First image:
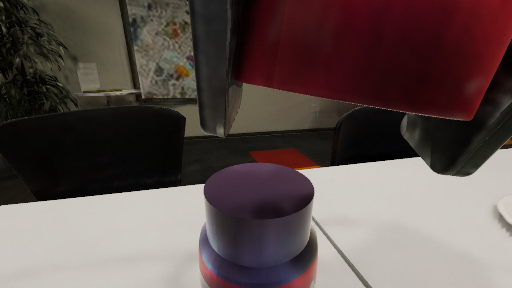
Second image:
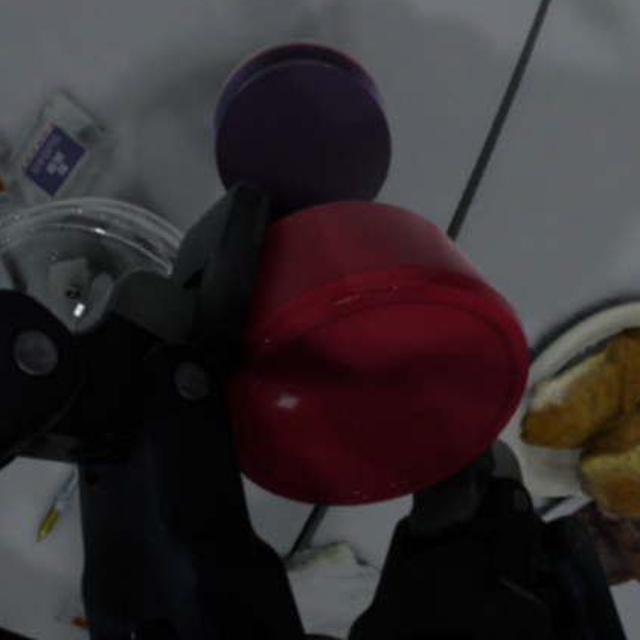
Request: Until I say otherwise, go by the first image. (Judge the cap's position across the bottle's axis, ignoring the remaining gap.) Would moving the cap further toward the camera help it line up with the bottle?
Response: No

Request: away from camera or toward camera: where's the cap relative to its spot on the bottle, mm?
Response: toward camera, 14 mm

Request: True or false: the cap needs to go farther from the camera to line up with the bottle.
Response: True

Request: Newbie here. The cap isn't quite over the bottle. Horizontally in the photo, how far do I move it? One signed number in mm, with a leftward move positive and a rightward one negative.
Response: +21 mm

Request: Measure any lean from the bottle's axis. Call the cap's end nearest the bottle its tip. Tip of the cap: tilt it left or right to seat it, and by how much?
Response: Right by 8°

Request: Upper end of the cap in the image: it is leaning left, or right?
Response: right

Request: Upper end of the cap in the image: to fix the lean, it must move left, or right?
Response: left
